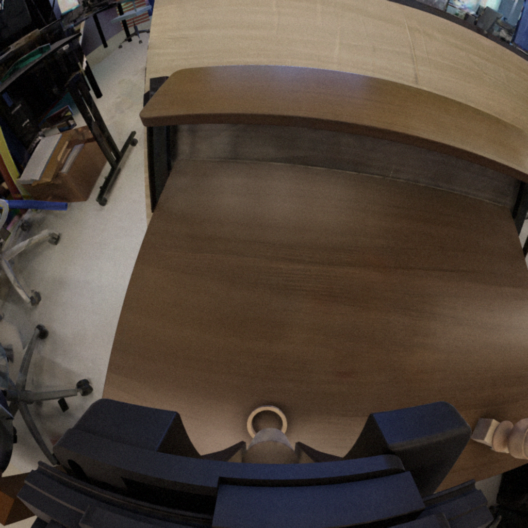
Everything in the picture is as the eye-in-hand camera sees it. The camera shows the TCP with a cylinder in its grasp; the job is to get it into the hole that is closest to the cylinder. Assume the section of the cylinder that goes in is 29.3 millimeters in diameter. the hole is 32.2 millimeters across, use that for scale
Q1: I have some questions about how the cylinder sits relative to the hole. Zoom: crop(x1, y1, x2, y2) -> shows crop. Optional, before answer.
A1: crop(220, 390, 340, 510)
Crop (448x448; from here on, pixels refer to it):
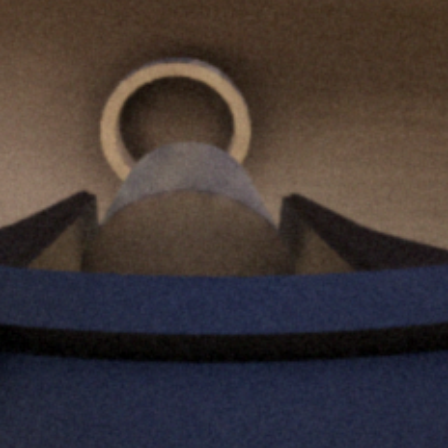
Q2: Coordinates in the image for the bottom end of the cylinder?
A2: [188, 204]
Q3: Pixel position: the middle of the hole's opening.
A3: [175, 132]
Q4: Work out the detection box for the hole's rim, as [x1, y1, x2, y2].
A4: [115, 75, 235, 186]
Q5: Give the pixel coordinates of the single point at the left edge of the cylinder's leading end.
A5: [119, 203]
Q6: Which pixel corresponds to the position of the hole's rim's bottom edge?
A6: [175, 187]
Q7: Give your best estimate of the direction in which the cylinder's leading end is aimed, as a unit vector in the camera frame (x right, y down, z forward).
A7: [0.02, 0.50, 0.87]
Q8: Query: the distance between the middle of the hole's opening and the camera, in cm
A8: 28.9 cm
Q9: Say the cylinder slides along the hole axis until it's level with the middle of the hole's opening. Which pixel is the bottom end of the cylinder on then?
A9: [190, 158]
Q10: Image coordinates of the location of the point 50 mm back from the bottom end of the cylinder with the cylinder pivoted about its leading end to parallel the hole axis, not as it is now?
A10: [183, 266]
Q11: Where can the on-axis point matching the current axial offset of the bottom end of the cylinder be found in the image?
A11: [168, 172]
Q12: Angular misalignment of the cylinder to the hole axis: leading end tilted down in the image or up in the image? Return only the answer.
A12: down
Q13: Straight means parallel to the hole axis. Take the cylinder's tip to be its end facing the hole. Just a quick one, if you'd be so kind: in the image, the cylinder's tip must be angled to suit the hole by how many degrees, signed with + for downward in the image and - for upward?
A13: -5°
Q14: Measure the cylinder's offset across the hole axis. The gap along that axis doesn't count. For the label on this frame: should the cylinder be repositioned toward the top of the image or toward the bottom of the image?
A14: Top
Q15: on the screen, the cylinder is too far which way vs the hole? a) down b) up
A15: a
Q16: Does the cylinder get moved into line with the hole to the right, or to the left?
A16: left
